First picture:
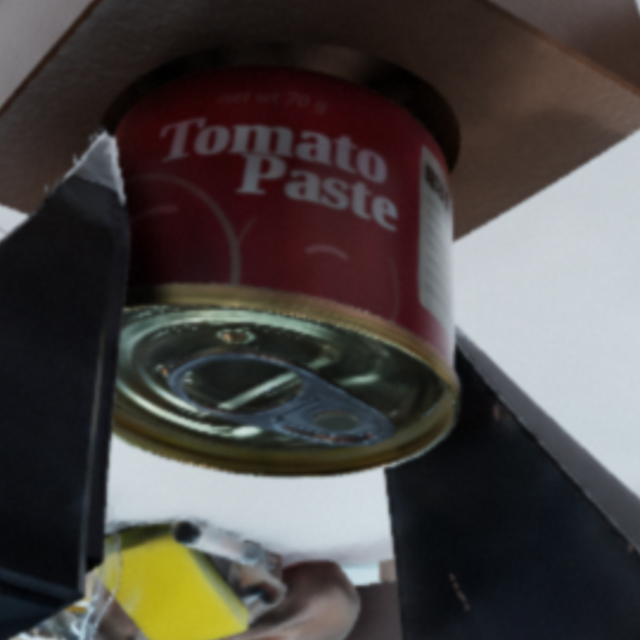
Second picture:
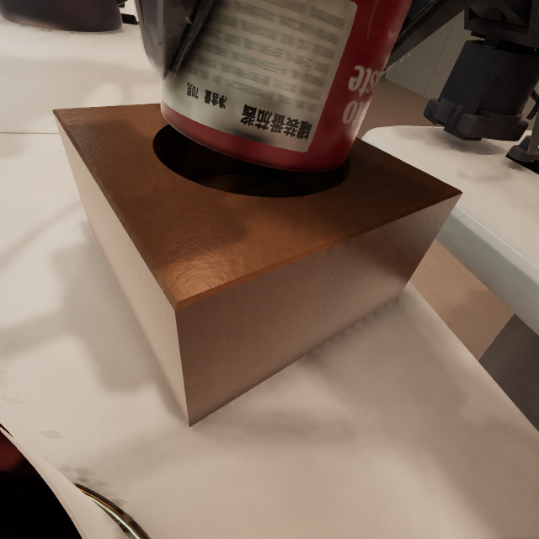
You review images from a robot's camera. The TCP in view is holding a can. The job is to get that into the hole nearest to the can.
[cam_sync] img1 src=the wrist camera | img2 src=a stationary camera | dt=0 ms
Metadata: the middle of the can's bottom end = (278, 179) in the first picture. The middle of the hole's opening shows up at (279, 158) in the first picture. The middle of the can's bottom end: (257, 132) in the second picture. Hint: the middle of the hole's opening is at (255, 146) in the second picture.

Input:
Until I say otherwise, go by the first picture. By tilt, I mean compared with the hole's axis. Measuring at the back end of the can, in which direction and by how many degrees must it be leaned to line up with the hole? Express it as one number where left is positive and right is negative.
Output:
-6°

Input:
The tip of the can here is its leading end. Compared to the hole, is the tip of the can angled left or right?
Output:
Right.

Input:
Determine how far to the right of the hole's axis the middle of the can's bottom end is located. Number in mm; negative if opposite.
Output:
-0.2

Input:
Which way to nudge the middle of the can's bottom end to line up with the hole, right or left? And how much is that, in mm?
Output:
right, 0.2 mm

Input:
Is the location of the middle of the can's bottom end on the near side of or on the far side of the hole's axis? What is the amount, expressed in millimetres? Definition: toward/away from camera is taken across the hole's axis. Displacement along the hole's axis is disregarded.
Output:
near side, 0.2 mm

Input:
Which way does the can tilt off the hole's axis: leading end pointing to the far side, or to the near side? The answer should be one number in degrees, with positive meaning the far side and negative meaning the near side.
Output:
6

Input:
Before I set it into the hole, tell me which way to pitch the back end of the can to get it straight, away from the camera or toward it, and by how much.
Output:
Away from the camera by 6°
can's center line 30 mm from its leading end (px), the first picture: (255, 351)
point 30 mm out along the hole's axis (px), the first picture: (280, 335)
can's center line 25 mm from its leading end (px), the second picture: (282, 23)
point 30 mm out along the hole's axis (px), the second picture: (268, 15)
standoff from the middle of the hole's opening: 4.0 mm
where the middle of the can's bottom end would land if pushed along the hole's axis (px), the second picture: (256, 146)
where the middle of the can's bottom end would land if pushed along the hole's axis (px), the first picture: (278, 157)

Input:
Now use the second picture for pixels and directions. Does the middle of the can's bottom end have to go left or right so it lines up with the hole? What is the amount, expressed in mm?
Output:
left, 0.2 mm

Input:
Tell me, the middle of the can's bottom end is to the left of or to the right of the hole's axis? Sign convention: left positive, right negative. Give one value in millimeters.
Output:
-0.2
